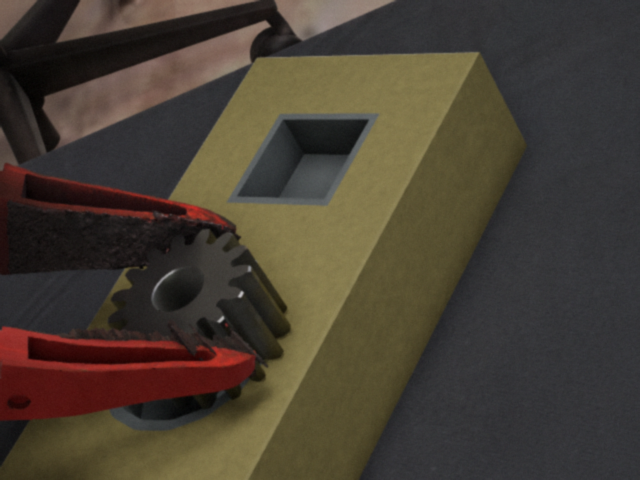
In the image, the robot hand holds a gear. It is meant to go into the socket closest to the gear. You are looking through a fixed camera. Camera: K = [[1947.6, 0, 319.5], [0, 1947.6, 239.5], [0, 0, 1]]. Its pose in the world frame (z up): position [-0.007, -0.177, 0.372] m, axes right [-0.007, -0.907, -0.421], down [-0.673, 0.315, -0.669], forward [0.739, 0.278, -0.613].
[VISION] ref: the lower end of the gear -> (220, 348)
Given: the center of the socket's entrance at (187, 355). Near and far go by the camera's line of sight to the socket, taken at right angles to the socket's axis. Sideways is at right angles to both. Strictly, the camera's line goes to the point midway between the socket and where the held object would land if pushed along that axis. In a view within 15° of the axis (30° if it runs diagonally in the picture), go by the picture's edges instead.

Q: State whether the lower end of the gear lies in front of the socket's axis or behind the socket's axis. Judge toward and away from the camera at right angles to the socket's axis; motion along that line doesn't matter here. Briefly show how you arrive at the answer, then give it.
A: Lower end at (220, 348), socket at (187, 355)
Gap along the axis ≈ 0.8 mm
Pushed straight in, it lands at (222, 349)
Its miss has a component of 16.0 px toward the viewer
Scale that way ≈ 2.3 px/mm
Offset = 16.0 / 2.3 = 7.0 mm
=> In front

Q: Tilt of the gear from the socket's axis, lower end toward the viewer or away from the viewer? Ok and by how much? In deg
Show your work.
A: Lower end at (220, 348)
20 mm back along its center line: (186, 301)
If it were straight, that would be at (186, 300)
The difference has a component of 1.1 px toward the viewer
At about 2.28 px/mm, that's 1.1 / 2.28 = 0.5 mm
Its back end leans asin(0.5 / 20) = 1° that way, so its lower end points away from the viewer
=> Away, 1°

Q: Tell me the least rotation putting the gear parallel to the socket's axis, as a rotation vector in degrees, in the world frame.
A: [0, 1, 0]

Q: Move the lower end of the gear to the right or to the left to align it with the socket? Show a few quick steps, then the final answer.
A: Lower end at (220, 348), socket at (187, 355)
Gap along the axis ≈ 0.8 mm
Pushed straight in, it lands at (222, 349)
Its miss has a component of 31.3 px to the right
Scale that way ≈ 3.69 px/mm
Offset = 31.3 / 3.69 = 8.5 mm
=> Left

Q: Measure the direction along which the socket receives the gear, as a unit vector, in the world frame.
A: [0.00, 0.00, -1.00]

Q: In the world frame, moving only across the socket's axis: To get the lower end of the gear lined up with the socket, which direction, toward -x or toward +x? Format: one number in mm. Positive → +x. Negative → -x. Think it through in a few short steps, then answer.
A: Move to the right ≈ -8.5 mm, along [0.45, -0.89, 0.00]
Move away from the viewer ≈ 7.0 mm, along [0.89, 0.45, 0.00]
x: -8.5 × 0.45 + 7.0 × 0.89 = 2.4 mm
=> +2.4

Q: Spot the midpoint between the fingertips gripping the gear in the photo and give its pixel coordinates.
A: (226, 309)

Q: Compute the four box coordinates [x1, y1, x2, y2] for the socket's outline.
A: [115, 293, 261, 420]

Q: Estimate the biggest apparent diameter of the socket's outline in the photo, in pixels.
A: 164 px

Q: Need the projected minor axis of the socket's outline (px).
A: 102 px

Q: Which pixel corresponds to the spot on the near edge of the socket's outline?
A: (217, 398)

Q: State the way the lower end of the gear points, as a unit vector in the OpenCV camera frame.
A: [0.42, 0.65, 0.63]

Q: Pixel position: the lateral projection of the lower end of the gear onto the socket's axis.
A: (186, 353)
